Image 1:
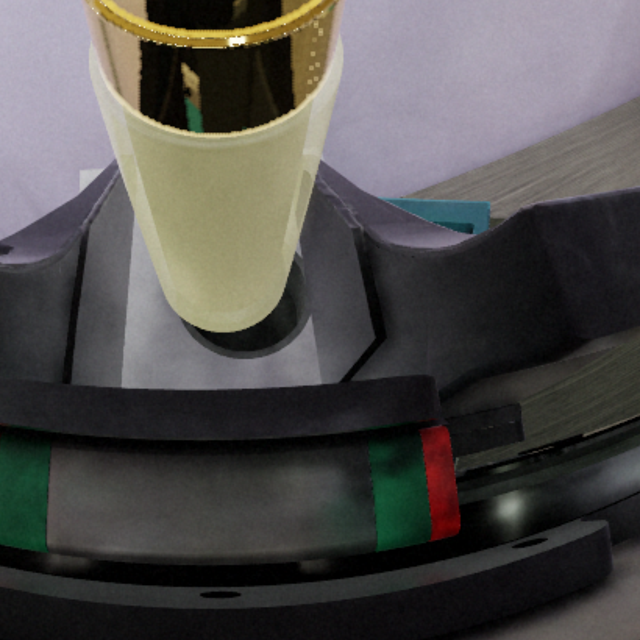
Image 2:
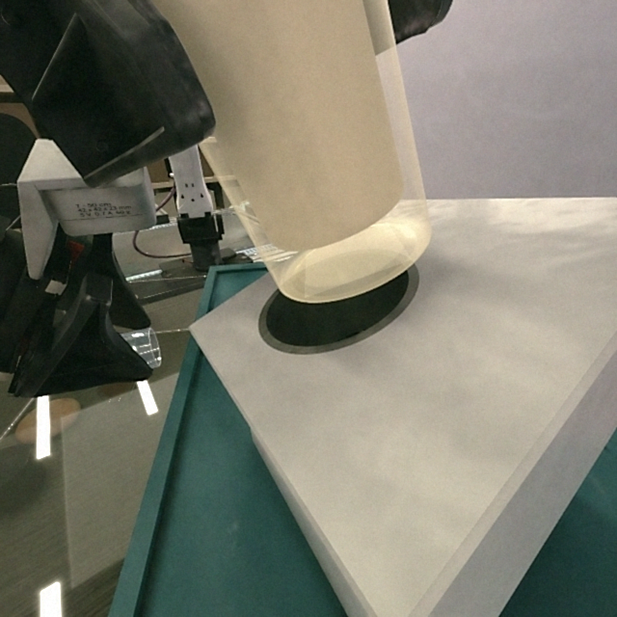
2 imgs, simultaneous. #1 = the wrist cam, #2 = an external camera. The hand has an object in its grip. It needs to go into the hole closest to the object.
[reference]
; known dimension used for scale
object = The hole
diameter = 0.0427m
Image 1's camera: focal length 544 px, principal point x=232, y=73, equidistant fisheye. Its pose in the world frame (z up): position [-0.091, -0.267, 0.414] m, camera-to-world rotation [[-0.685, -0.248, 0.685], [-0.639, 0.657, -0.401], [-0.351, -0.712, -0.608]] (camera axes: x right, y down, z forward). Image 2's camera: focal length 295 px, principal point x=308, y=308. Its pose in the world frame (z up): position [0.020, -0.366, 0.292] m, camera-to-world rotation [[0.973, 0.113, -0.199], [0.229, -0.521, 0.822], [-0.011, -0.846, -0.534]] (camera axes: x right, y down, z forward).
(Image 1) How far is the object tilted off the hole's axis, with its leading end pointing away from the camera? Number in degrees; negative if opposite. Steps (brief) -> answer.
Leading end at x=223, y=273
50 mm back along its center line: x=221, y=209
If it were straight, that would be at x=218, y=207
The difference has a component of 2.1 px towards the camera
At about 3.49 px/mm, that's 2.1 / 3.49 = 0.6 mm
Its rear end leans asin(0.6 / 50) = 1° that way, so its leading end points away from the camera
Answer: 1

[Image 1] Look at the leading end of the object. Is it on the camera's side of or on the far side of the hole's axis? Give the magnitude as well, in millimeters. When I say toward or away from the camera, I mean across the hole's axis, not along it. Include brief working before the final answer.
Image 1: leading end at x=223, y=273, hole at x=244, y=292
Image 2: leading end at x=349, y=256, hole at x=332, y=292
Let g be the gap along the axis, d the offset away from image 1's camera, and s the offset to the right in image 1
s ≈ -7.1 mm
In image 1 it looks 6.2 mm out along the axis: 0.31 g + 0.95 d + 0.06 s = 6.2
In image 2 it looks 7.2 mm out along the axis: 0.86 g - 0.48 d - 0.19 s = 7.2
Solving: g = 9.0 mm, d = 4.0 mm
Answer: 4.0 mm to the far side

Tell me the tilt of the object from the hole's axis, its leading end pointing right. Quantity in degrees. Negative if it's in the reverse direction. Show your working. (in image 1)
Leading end at x=223, y=273
50 mm back along its center line: x=221, y=209
If it were straight, that would be at x=218, y=207
The difference has a component of 2.8 px right
At about 3.94 px/mm, that's 2.8 / 3.94 = 0.7 mm
Its rear end leans asin(0.7 / 50) = 1° that way, so its leading end points left
Answer: -1
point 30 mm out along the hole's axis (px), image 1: x=245, y=262
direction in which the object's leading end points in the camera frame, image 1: [0.00, 0.65, 0.76]
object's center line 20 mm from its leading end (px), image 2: x=322, y=183
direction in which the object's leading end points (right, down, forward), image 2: [0.39, 0.76, 0.52]
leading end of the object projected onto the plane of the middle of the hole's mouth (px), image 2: x=359, y=283
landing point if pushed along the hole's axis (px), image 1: x=224, y=282
